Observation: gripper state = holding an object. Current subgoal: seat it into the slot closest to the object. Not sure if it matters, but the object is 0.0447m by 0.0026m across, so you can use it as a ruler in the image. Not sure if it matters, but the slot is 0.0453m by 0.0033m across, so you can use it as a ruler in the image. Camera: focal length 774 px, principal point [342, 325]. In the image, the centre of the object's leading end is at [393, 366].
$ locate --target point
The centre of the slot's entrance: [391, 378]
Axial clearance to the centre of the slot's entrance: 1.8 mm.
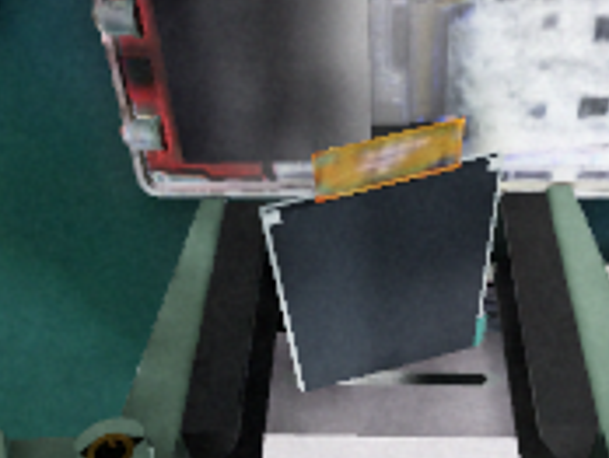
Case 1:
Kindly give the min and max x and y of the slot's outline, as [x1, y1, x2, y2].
[295, 371, 488, 386]
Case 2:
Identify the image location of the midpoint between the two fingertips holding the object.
[384, 236]
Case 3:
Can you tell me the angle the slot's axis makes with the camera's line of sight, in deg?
21
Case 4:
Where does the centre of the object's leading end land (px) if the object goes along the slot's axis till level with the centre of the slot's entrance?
[393, 368]
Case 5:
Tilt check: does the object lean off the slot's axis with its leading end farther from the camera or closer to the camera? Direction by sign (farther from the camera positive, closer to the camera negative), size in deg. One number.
-9
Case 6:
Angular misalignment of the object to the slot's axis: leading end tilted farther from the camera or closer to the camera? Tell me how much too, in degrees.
9° closer
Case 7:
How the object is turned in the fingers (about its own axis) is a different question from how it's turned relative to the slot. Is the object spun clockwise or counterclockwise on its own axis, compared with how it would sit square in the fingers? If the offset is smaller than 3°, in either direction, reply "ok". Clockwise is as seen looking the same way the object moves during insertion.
counterclockwise
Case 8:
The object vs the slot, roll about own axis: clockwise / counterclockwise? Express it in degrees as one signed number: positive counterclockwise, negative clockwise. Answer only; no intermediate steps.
+18
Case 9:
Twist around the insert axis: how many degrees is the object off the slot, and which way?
18°, counterclockwise
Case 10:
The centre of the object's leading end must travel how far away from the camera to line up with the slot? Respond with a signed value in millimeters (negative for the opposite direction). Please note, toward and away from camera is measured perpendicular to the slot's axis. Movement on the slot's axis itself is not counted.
-2.5
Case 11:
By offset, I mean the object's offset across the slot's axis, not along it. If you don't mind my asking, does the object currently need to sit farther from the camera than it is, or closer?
closer
